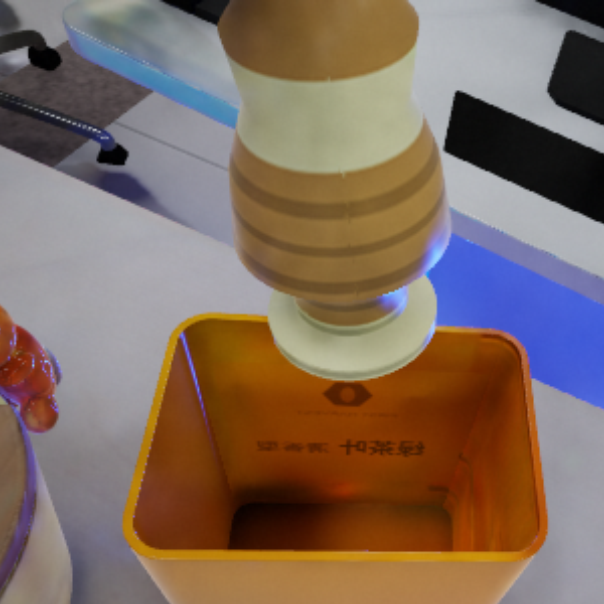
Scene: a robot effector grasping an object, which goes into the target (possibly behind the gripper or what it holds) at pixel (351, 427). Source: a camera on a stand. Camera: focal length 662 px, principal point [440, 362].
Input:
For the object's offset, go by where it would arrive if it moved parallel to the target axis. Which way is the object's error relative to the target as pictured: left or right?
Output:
Left
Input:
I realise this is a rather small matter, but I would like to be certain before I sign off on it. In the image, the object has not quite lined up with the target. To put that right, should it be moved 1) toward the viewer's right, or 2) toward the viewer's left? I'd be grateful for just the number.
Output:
1
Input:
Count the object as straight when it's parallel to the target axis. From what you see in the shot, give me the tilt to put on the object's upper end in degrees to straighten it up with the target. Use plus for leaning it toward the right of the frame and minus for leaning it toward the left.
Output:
7°
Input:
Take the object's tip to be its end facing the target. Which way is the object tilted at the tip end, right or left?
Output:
Right
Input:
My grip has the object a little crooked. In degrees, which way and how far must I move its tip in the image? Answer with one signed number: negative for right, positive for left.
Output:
7°
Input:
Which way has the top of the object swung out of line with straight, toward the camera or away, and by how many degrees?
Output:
Away from the camera, 4°
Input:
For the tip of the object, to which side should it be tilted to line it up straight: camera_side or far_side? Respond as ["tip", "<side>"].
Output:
["tip", "far_side"]
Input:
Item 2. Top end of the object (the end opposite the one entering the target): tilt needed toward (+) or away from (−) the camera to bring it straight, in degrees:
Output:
4°
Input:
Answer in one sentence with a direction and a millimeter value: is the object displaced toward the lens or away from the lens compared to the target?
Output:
It is displaced 4 mm away from the lens.
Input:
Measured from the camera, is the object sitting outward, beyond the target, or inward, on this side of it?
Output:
Outward
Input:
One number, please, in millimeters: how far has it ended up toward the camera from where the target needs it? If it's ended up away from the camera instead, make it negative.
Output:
-4 mm
